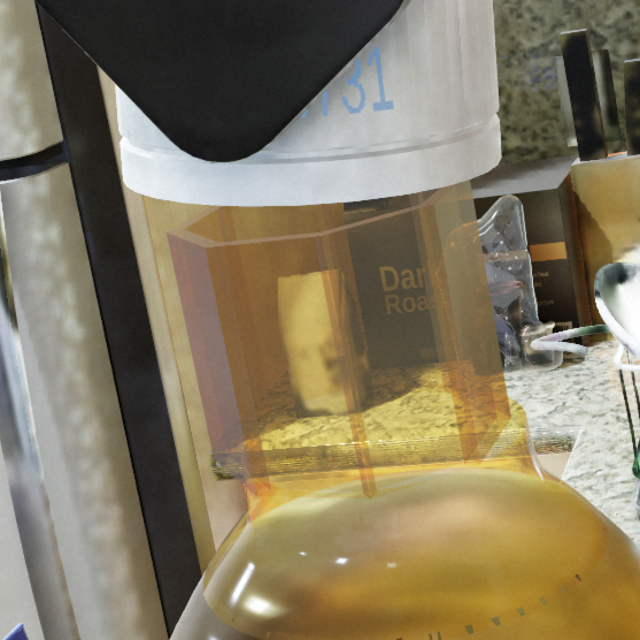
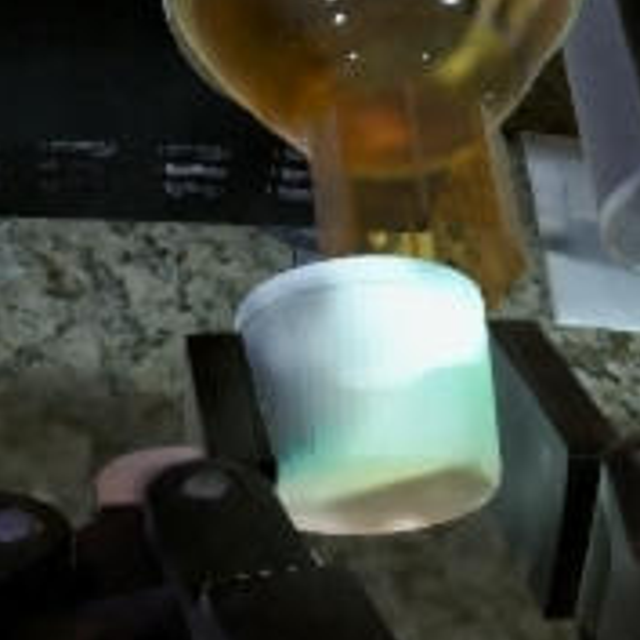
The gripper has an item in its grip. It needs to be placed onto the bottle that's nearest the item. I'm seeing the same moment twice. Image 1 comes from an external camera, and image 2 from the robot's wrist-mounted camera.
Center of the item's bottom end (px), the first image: (313, 166)
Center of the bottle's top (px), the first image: (318, 202)
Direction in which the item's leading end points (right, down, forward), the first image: [0.06, 0.98, 0.19]
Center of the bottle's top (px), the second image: (424, 275)
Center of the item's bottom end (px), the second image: (358, 313)
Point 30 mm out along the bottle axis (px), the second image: (450, 489)
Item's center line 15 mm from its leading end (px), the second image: (365, 424)
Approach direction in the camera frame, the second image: [0.03, -0.86, 0.51]
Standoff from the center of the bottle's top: 5 mm
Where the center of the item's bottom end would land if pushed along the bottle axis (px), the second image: (355, 282)
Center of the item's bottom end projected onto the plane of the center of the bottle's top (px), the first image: (323, 221)
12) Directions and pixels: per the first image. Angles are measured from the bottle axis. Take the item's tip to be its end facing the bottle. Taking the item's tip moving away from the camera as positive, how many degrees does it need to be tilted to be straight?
-2°
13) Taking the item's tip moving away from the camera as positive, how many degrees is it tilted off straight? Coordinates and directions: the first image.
2°
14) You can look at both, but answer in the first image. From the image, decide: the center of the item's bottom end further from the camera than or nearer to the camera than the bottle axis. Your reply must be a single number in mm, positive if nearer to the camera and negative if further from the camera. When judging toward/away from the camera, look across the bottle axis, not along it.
9
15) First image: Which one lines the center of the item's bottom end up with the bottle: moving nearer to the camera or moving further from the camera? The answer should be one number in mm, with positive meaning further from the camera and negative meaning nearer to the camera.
9
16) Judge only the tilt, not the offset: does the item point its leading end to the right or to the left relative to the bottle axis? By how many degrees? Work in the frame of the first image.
6° left
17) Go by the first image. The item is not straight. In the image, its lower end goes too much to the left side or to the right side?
left
